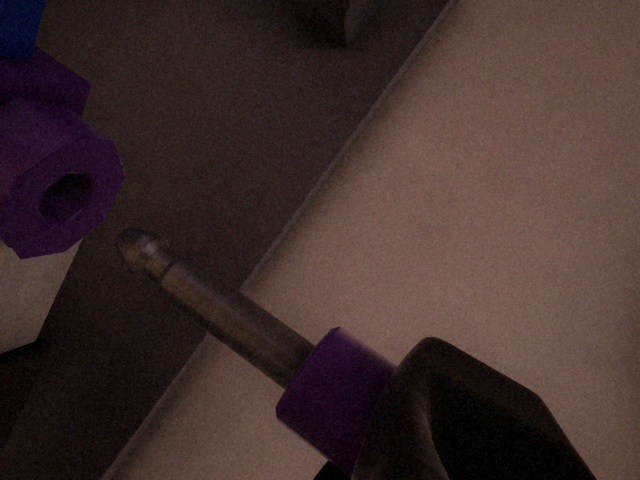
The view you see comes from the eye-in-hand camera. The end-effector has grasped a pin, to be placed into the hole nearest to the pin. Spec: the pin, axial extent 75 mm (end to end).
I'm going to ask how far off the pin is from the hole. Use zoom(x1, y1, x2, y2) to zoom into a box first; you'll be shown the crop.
zoom(0, 90, 330, 420)
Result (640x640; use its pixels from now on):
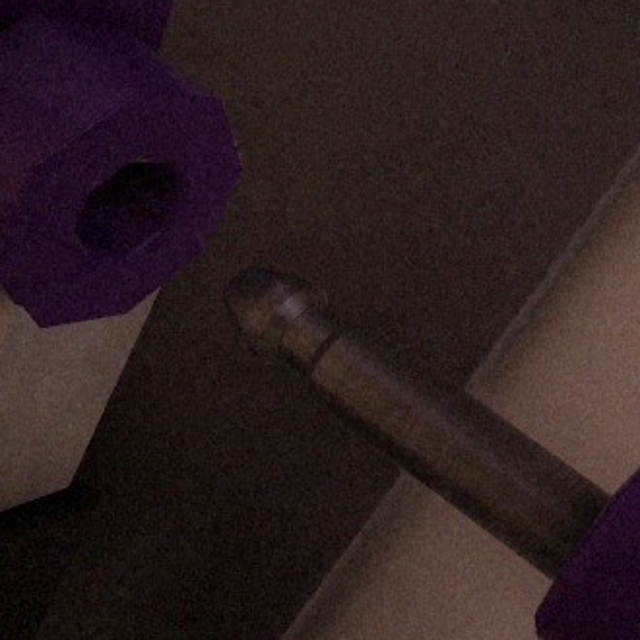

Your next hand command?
Shift the pin 6 mm nearer to the camera. Then slide it straight in.

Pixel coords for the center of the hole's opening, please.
[130, 212]

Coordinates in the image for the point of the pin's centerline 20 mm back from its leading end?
[418, 417]

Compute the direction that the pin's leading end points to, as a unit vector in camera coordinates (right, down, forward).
[-0.82, -0.54, 0.20]

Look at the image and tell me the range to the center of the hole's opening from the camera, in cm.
9.0 cm

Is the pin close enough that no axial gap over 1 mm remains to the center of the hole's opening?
no

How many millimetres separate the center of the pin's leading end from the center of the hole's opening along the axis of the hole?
8 mm

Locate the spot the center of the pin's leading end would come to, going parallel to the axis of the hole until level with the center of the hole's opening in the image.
[168, 235]
